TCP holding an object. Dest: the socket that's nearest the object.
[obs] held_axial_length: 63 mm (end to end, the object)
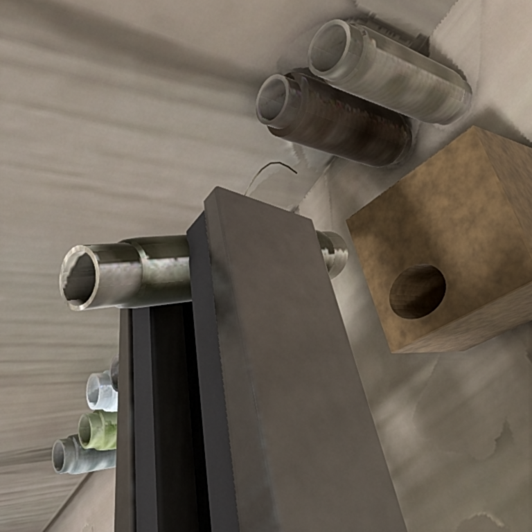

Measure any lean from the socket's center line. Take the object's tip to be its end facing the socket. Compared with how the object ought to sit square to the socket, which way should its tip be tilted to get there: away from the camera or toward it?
Toward it

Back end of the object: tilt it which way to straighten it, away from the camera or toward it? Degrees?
Away from the camera, 4.2°

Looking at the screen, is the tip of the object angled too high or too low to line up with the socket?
Too high

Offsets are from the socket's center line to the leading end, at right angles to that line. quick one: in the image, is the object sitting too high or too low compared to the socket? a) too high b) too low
a

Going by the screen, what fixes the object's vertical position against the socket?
Bring it lower

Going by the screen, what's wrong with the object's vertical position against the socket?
It's high

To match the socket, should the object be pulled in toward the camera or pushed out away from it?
Pulled in

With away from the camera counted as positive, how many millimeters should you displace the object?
-6 mm
